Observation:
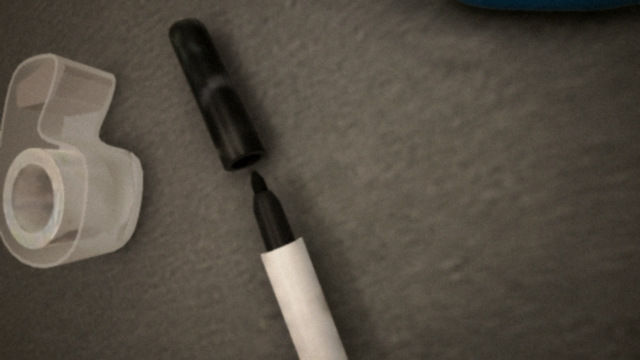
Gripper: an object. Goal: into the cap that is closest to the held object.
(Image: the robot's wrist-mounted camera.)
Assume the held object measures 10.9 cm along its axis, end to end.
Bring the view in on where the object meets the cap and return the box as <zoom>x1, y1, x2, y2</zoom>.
<zoom>180, 140, 340, 300</zoom>
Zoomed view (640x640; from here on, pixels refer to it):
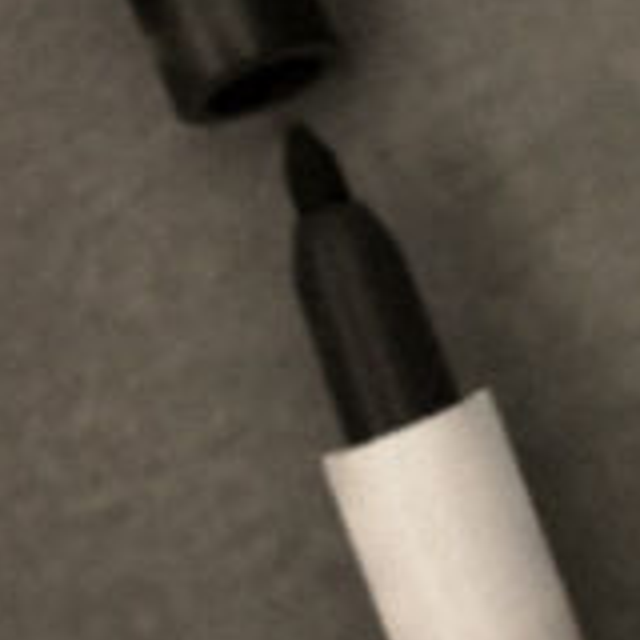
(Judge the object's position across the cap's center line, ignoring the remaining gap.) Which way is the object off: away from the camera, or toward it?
toward
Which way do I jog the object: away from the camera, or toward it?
away
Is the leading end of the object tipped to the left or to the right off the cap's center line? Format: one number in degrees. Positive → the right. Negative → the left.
4
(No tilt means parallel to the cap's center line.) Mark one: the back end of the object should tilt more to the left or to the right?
right
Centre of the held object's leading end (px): x=294, y=126
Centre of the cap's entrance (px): x=265, y=85
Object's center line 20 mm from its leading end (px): x=394, y=384
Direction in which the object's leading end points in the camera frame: [-0.38, -0.91, 0.13]
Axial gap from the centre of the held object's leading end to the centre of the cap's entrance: 6 mm
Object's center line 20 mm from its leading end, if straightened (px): x=411, y=376
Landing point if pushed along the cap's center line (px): x=259, y=51
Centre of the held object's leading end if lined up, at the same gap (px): x=297, y=154
